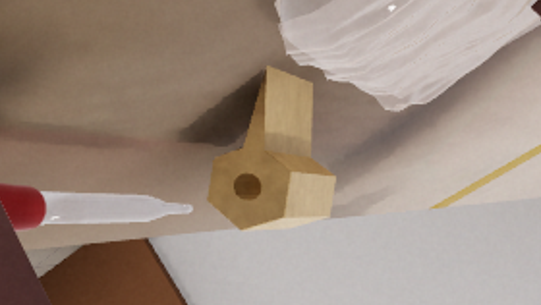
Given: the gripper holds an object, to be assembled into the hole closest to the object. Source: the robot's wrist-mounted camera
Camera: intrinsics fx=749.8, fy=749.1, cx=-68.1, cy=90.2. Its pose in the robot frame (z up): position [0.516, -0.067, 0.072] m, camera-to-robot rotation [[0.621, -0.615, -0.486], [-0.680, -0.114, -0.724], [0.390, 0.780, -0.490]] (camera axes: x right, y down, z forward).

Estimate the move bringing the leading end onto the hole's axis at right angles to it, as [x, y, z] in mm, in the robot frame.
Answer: [17.4, 0.0, 3.8]
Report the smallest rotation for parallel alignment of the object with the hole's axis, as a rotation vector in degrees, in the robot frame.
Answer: [0, 0, 0]
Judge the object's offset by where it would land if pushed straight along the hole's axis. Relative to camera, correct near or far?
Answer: Near
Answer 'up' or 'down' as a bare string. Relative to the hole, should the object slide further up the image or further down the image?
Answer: up
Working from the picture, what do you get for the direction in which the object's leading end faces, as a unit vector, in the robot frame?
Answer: [0.00, -1.00, 0.00]
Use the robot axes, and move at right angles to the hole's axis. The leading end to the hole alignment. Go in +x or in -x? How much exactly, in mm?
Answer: 17 mm +x
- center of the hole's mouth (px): (247, 186)
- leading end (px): (188, 208)
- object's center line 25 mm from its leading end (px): (147, 208)
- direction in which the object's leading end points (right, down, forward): [0.68, 0.12, 0.72]
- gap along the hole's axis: 1 mm
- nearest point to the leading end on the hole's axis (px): (245, 186)
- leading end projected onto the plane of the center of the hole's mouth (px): (190, 208)
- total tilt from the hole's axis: 0°
